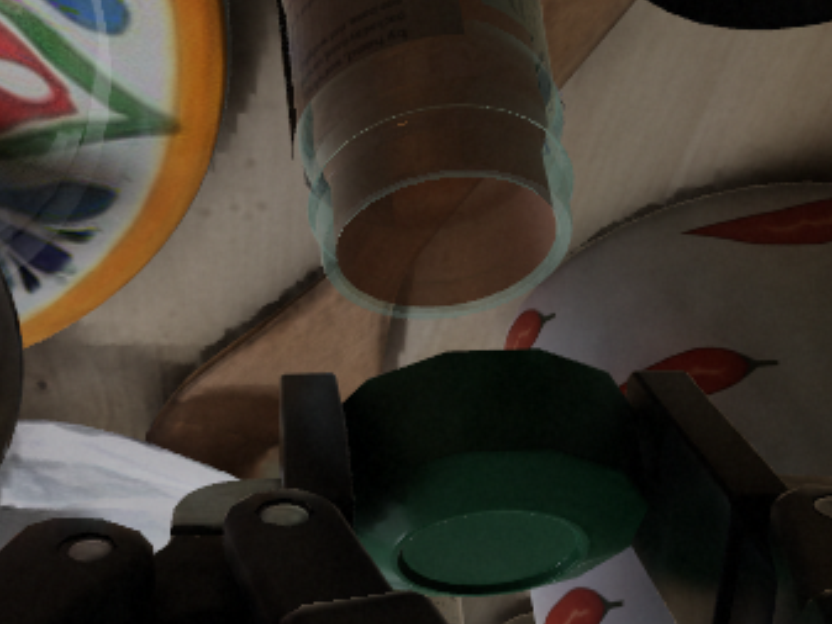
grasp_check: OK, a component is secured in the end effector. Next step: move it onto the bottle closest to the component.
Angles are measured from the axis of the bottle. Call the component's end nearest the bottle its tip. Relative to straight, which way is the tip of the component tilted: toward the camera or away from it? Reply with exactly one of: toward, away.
away
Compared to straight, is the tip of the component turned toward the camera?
No
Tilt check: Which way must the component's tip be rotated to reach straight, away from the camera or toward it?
The tip must be rotated 3° toward the camera.
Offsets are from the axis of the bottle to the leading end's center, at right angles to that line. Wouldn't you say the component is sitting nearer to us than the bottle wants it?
No
